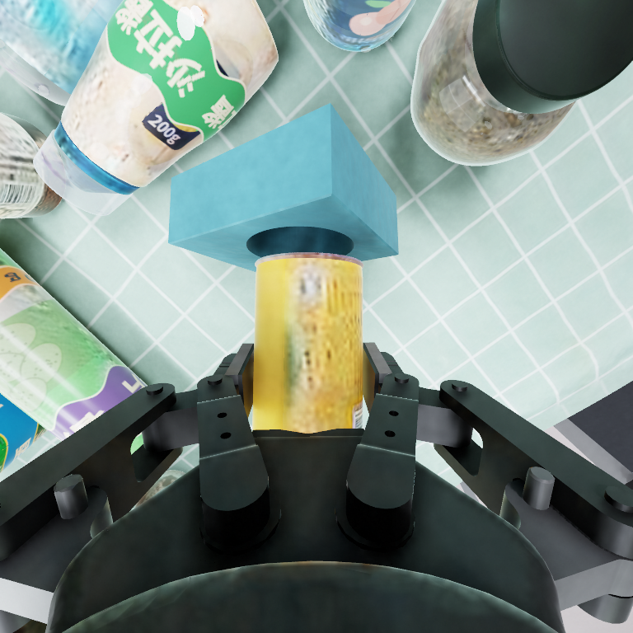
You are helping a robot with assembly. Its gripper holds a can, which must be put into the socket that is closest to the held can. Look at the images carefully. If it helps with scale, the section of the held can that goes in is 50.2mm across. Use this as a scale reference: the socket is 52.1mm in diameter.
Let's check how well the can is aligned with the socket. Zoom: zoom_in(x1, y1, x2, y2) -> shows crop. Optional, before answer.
zoom_in(110, 200, 460, 550)
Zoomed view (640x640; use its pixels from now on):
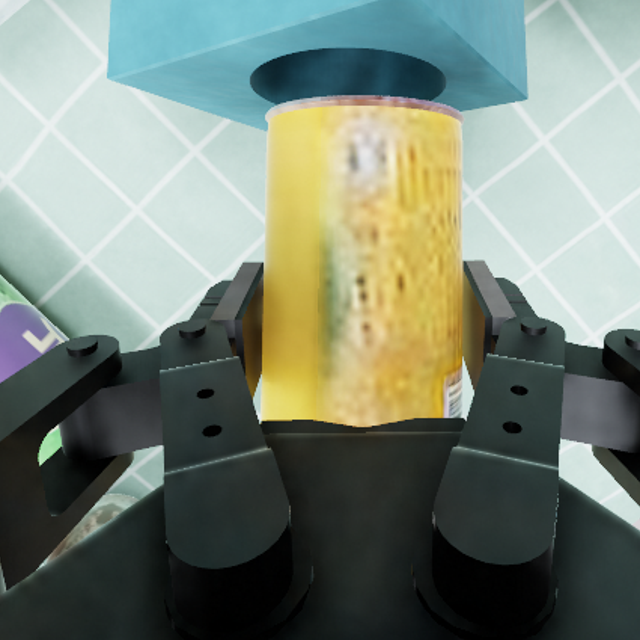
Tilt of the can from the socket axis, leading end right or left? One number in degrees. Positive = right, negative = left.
1
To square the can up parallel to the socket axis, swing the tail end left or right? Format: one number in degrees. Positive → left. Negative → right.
-1
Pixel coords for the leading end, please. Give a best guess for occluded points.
(365, 117)
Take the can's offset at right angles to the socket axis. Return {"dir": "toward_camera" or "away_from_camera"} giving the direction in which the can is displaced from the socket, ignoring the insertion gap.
{"dir": "toward_camera"}
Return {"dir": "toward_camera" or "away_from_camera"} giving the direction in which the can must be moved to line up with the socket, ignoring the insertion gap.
{"dir": "away_from_camera"}
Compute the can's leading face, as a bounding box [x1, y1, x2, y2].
[265, 94, 464, 133]
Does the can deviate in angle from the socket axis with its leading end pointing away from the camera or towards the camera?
Towards
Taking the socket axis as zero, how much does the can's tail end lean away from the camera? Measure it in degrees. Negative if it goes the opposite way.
6
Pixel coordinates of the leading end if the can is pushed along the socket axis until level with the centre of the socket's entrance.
(365, 79)
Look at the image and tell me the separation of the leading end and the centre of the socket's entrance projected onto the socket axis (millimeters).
10.2
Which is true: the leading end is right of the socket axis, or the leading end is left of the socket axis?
Right
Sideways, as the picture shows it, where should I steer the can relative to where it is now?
Further left
